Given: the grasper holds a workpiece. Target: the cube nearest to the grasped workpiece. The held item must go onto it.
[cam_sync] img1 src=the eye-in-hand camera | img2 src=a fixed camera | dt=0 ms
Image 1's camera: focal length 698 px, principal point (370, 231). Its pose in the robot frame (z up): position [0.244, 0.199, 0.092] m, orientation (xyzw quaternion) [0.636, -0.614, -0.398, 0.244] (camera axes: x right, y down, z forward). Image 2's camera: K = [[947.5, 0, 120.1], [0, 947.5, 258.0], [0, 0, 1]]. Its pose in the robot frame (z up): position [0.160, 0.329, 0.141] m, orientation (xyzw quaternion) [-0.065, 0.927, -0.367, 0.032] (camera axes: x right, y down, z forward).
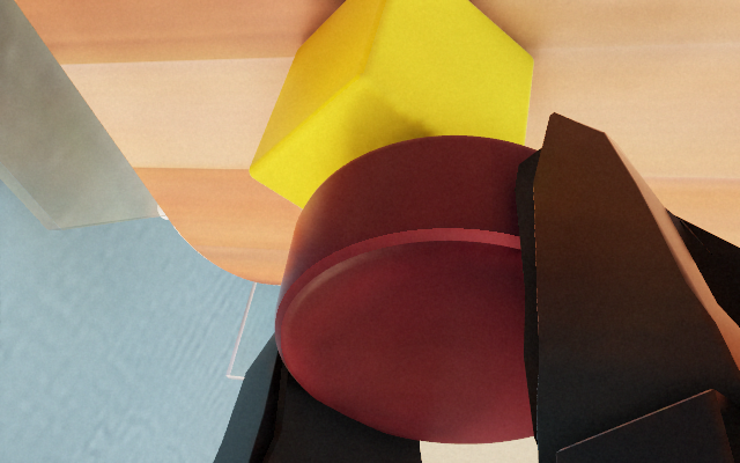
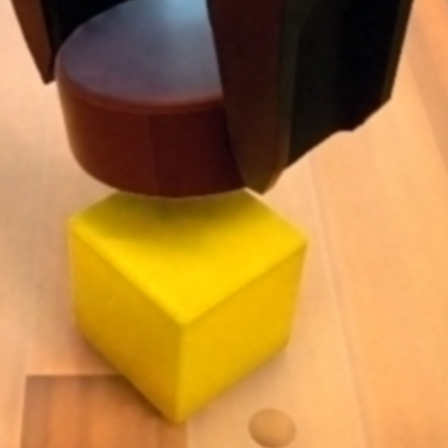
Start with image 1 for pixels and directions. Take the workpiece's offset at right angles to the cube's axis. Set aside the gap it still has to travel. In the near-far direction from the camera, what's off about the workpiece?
It's too near the camera.
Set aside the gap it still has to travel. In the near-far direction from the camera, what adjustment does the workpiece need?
Move it farther from the camera.
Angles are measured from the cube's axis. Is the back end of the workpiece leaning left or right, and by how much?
Right, 6°
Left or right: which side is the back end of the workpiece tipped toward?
Right
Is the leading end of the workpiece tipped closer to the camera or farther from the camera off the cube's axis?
Farther
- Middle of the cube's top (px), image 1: (376, 186)
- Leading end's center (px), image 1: (453, 255)
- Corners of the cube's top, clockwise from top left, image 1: (243, 175), (359, 76), (521, 198), (388, 265)
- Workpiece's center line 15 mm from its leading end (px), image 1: (451, 350)
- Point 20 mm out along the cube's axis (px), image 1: (344, 305)
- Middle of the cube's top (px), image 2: (186, 227)
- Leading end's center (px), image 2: (194, 130)
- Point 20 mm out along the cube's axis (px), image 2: (191, 133)
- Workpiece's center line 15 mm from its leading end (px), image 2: (185, 48)
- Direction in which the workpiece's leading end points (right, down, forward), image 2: [0.14, 0.77, 0.62]
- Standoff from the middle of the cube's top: 10.4 mm
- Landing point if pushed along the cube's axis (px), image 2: (192, 176)
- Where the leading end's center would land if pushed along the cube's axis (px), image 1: (463, 195)
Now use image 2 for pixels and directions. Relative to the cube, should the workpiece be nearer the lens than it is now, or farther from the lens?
Nearer
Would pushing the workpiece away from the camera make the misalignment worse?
Yes
